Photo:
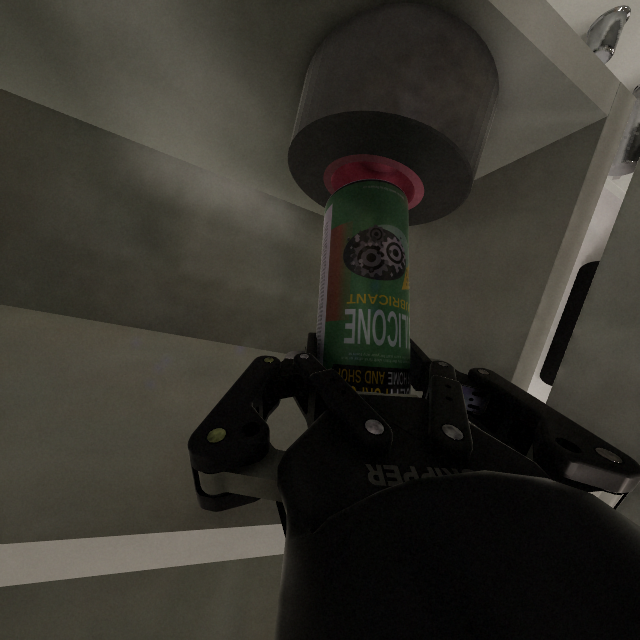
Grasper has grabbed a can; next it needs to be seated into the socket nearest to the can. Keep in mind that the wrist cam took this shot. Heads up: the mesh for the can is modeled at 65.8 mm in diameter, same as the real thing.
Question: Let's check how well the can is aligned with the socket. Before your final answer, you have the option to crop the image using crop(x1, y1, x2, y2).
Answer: crop(240, 120, 600, 480)
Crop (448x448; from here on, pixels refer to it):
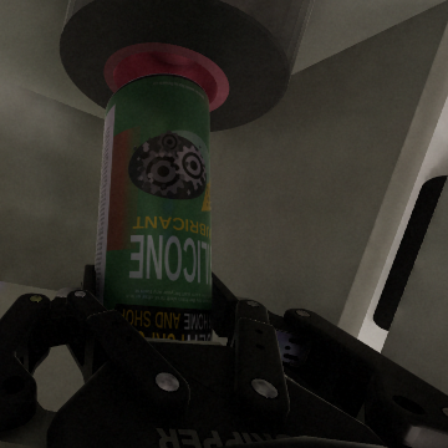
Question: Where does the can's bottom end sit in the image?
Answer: [155, 112]
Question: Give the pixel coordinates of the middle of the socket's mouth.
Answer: [163, 87]
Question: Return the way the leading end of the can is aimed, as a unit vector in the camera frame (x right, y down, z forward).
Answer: [0.06, -0.98, 0.18]
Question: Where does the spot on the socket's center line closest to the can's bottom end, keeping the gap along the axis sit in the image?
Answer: [155, 114]
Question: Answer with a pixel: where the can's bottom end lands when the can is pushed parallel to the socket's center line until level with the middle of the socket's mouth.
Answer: [162, 84]
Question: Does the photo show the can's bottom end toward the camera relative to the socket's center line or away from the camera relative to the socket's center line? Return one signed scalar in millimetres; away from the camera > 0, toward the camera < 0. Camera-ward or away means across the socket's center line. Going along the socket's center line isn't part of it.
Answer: -4
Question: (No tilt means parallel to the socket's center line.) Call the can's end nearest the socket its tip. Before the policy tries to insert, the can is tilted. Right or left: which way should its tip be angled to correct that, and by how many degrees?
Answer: Right, 12 degrees
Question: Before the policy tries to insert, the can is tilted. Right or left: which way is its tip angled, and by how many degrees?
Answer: Left, 12 degrees
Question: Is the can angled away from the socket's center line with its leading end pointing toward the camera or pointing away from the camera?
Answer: Away
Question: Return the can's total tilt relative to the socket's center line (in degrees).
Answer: 19 degrees
